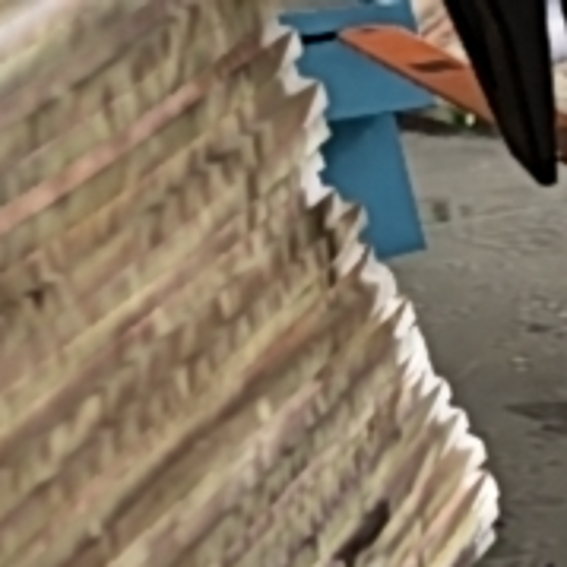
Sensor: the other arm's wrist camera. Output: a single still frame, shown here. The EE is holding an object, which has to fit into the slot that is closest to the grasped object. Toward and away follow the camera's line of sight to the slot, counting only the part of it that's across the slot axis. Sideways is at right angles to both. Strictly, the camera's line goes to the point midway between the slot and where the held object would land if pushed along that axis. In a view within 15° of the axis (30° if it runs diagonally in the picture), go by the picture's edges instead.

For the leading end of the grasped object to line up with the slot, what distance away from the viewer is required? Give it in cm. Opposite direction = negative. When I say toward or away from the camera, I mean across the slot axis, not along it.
-0.24

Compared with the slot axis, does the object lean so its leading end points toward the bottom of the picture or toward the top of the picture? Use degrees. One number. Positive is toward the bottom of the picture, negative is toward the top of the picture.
-9.3
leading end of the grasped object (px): (361,29)
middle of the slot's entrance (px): (327,36)
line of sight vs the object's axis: 17.2 degrees
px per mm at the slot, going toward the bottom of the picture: 5.5
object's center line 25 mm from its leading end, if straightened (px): (397,24)
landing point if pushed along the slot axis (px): (337,32)
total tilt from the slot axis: 9.6 degrees
